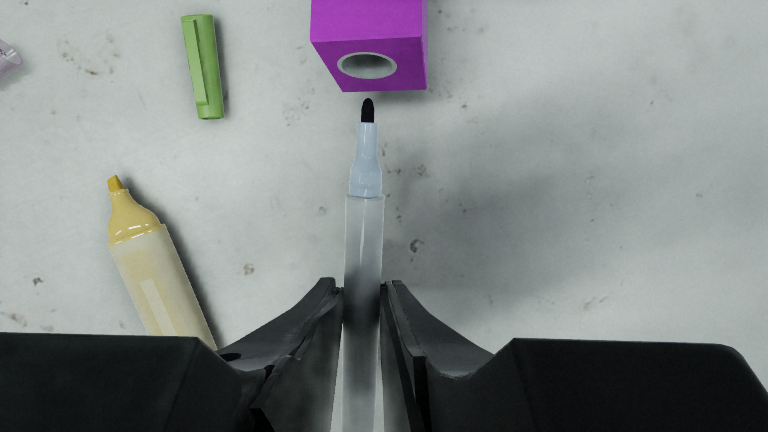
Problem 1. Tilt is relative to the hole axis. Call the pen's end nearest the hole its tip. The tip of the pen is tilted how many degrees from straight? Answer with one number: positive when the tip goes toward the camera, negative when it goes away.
+18°
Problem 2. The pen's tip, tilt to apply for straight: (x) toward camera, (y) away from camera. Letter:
y
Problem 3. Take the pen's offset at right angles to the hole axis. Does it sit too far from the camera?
Yes.
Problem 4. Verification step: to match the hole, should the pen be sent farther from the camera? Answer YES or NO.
NO
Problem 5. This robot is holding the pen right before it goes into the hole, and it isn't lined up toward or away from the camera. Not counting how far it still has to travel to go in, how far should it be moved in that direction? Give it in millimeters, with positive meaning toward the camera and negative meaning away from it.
+2.3 mm
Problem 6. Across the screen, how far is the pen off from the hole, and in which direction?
0.6 mm to the right
